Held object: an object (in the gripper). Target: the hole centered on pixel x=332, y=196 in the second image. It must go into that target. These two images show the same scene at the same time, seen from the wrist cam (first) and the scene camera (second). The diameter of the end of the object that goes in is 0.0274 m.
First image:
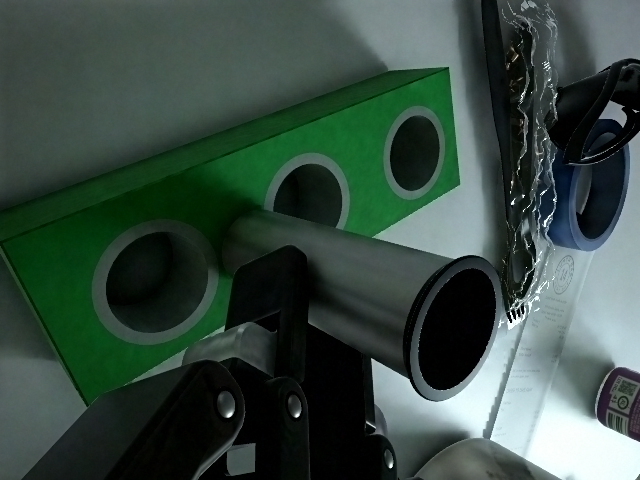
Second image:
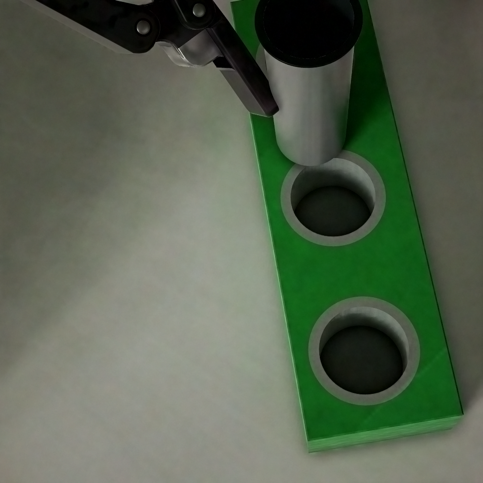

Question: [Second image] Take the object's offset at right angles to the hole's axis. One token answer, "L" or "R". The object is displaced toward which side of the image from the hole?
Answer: L
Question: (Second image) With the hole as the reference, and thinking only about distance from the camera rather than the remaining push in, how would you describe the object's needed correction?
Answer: Closer to the camera
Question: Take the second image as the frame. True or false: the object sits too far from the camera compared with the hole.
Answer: True
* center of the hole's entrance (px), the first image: (309, 207)
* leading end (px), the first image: (256, 247)
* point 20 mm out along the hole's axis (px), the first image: (346, 216)
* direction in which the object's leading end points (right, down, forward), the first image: [-0.63, -0.20, 0.75]
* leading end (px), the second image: (310, 134)
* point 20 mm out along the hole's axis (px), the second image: (333, 175)
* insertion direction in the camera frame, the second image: [0.08, 0.33, 0.94]
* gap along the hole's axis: 1.5 mm
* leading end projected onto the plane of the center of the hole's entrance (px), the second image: (310, 136)
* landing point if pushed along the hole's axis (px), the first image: (253, 246)
